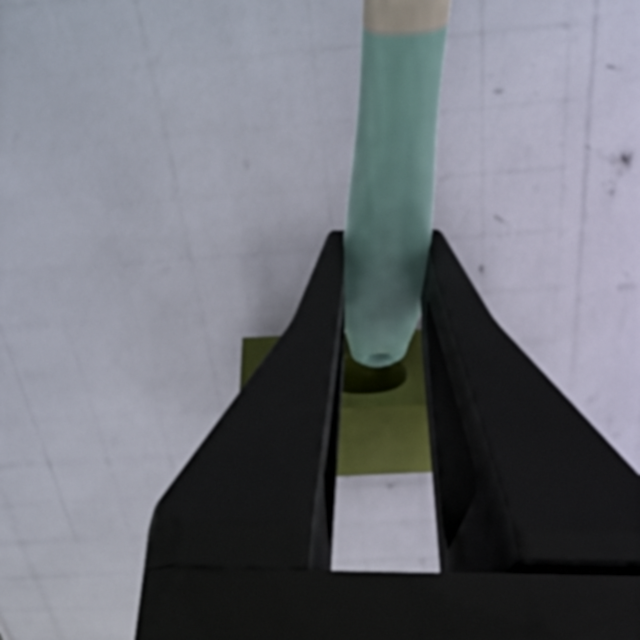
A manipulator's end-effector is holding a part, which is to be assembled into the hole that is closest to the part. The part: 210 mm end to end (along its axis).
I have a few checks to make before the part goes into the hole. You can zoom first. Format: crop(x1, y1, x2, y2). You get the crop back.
crop(270, 190, 540, 460)
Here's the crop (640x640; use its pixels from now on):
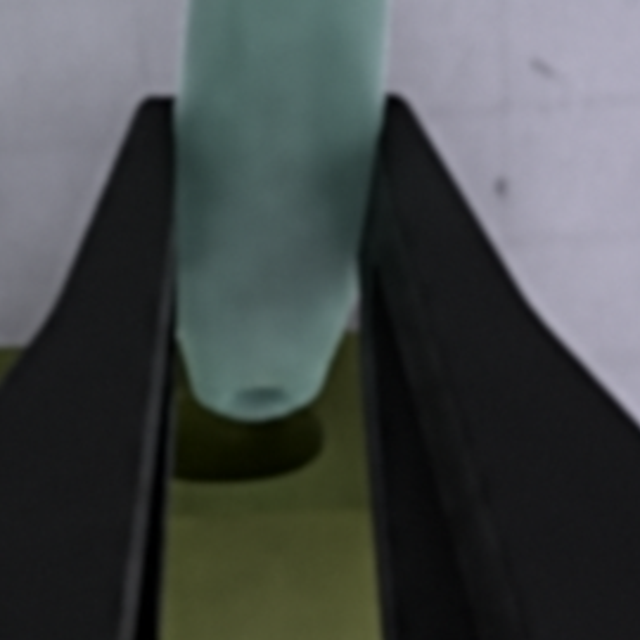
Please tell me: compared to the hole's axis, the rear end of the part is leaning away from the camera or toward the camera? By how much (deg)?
9° toward
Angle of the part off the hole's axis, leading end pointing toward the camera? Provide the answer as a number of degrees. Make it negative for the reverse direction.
-9
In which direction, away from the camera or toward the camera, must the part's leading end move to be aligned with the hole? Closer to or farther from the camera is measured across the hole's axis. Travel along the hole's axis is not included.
toward
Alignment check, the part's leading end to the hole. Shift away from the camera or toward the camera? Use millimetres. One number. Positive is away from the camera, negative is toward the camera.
-2.2
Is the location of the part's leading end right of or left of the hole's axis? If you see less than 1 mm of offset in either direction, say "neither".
right
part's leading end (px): (254, 407)
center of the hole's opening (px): (227, 438)
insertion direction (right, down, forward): [0.03, 0.61, 0.79]
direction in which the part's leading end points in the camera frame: [0.04, 0.48, 0.88]
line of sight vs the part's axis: 25°
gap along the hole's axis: 3.6 mm
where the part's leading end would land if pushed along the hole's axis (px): (253, 424)
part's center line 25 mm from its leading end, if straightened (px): (263, 270)
